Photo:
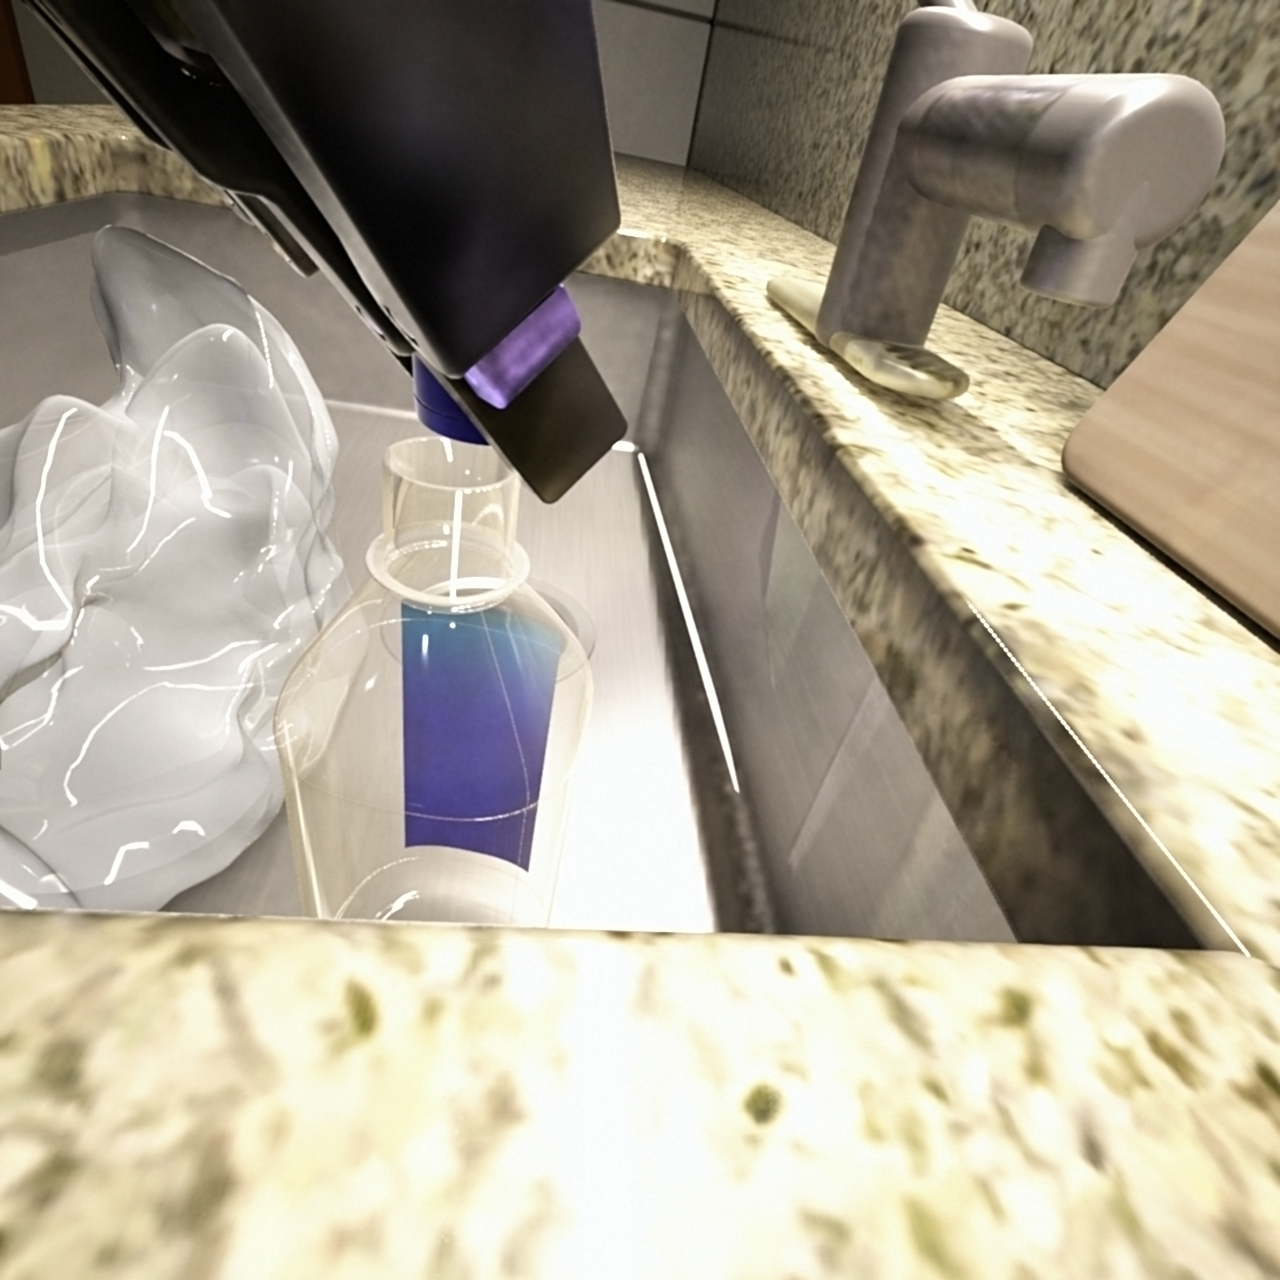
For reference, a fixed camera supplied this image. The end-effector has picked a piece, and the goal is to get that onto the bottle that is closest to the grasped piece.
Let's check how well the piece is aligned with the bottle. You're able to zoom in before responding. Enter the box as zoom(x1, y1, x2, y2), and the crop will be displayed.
zoom(300, 260, 630, 590)
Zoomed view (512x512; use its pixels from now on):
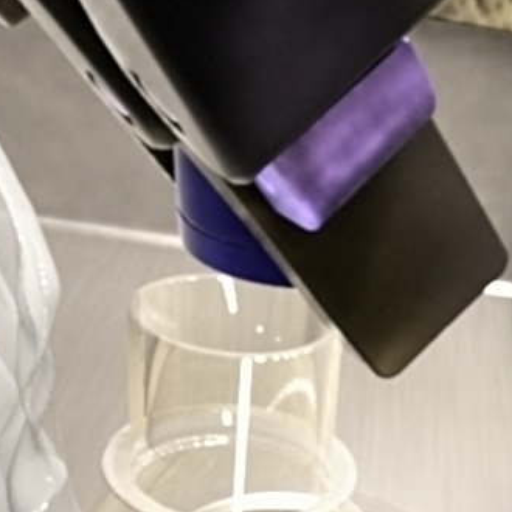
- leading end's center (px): (306, 237)
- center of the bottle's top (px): (237, 314)
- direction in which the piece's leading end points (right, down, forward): [-0.10, 0.77, 0.63]
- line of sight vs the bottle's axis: 67°
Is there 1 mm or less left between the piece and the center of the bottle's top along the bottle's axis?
no
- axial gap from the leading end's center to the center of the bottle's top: 7.9 mm
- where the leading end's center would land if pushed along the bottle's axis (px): (302, 299)
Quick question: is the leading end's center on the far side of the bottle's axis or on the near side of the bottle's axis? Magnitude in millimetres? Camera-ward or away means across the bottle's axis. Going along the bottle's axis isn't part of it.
far side, 6.8 mm
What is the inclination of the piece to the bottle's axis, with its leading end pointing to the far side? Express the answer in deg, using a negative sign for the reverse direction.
3
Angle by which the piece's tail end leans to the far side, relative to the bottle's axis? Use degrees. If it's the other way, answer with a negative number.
-3
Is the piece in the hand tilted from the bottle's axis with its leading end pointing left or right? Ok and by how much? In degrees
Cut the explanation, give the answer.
right, 5°
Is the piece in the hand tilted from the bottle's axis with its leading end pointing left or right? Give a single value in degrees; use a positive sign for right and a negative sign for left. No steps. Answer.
5
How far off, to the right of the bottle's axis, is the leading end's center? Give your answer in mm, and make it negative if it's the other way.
7.8
